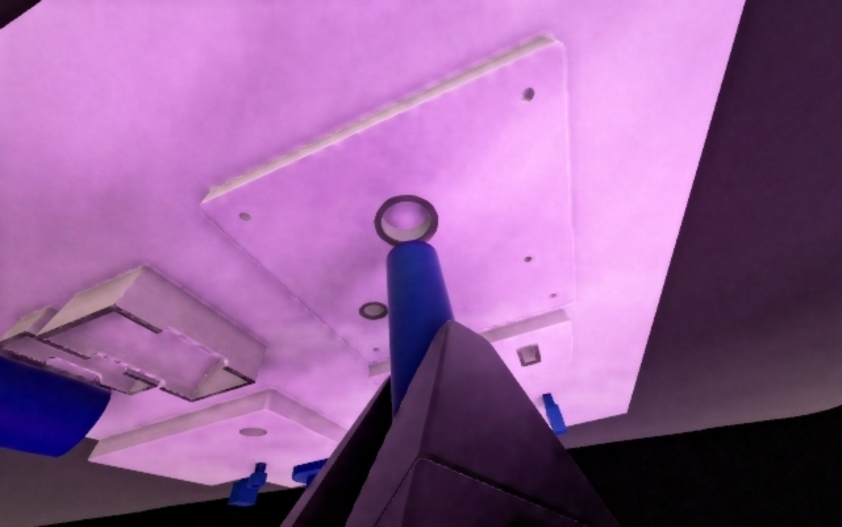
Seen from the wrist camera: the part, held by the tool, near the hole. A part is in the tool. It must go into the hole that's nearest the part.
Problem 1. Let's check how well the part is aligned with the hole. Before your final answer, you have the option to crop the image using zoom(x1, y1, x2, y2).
zoom(310, 160, 530, 380)
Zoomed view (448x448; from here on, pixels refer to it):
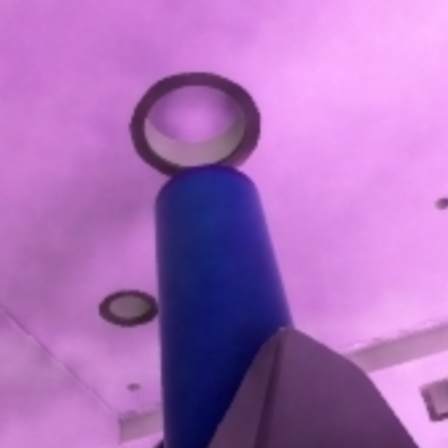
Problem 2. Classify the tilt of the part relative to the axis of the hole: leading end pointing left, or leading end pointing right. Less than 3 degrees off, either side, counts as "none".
none
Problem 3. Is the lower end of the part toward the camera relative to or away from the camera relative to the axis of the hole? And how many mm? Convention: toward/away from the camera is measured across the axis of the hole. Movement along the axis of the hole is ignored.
away, 1.9 mm
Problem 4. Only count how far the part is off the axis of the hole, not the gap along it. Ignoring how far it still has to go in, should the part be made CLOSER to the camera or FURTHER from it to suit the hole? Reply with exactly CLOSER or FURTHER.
CLOSER
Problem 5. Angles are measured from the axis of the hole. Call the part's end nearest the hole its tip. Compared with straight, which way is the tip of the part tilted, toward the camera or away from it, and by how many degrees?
Away from the camera, 4°
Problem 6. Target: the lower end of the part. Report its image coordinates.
(207, 206)
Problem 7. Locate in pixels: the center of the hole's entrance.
(195, 130)
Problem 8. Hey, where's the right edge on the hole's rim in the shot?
(246, 124)
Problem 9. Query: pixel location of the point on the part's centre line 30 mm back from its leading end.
(232, 372)
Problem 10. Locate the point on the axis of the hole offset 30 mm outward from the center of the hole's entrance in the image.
(209, 262)
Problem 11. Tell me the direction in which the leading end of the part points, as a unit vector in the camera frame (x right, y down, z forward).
[-0.12, -0.62, 0.77]
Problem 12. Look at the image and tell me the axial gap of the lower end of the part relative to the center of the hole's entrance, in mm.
17.1 mm
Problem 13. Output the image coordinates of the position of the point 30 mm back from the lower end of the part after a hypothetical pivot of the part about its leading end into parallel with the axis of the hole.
(227, 384)
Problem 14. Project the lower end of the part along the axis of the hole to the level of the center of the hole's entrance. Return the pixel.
(200, 138)
